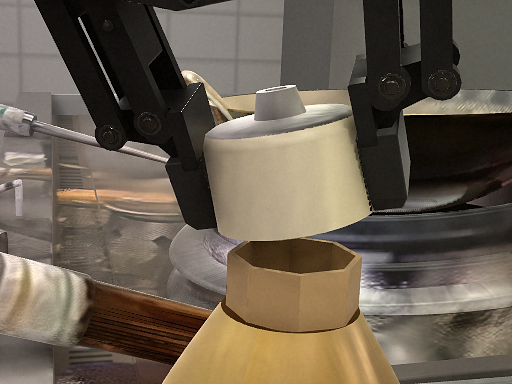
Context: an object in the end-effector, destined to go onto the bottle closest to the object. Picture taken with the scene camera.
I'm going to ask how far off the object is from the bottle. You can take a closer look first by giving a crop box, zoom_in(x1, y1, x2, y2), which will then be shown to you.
zoom_in(160, 10, 470, 320)
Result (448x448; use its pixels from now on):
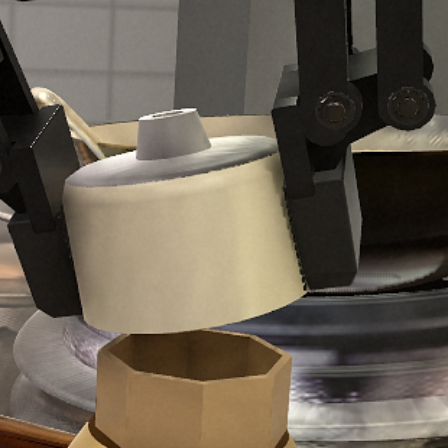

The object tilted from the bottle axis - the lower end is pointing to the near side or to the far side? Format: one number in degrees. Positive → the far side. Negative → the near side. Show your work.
If it were straight, the object would be seen about 75° from end-on
It's seen about 74° from end-on
Its back end leans 75 - 74 = 1° to the near side, so its lower end points to the far side
So: 1

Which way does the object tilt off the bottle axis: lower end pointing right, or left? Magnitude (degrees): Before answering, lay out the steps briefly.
Lower end at (198, 304)
30 mm back along its center line: (168, 119)
If it were straight, that would be at (209, 116)
The difference has a component of 40.6 px left
At about 6.48 px/mm, that's 40.6 / 6.48 = 6.3 mm
Its back end leans asin(6.3 / 30) = 12° that way, so its lower end points right
So: right, 12°

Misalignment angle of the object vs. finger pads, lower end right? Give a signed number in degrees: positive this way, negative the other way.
-1

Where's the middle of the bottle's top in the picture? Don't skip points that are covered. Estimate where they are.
(195, 352)

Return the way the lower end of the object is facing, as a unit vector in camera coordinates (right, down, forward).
[0.17, 0.96, 0.23]

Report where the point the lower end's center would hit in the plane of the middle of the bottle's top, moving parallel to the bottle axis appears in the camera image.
(195, 353)

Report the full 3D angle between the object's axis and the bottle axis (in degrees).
12°
